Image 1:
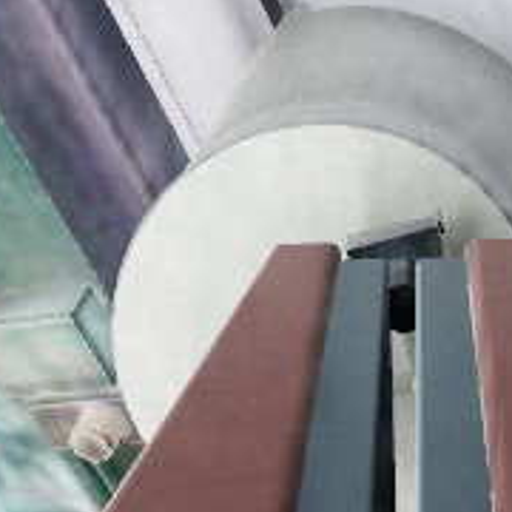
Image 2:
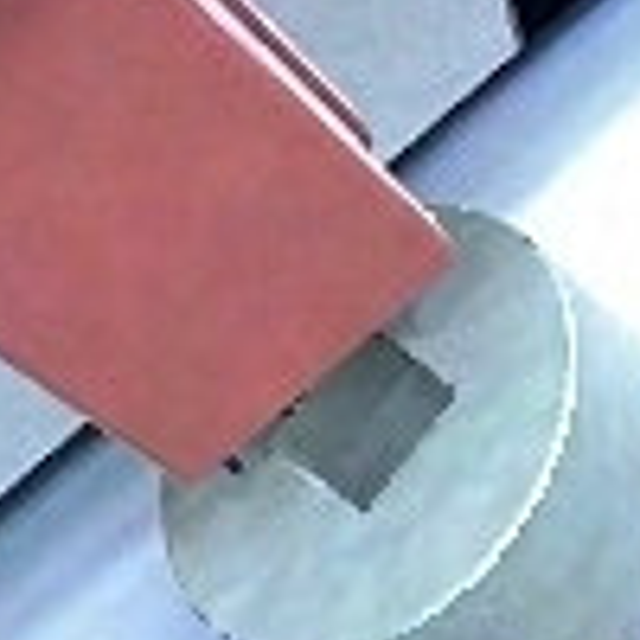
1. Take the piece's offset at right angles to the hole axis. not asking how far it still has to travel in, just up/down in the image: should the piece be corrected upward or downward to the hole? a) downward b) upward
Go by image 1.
a
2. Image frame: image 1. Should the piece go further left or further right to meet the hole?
left
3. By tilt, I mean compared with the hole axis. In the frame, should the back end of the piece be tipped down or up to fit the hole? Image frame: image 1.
up
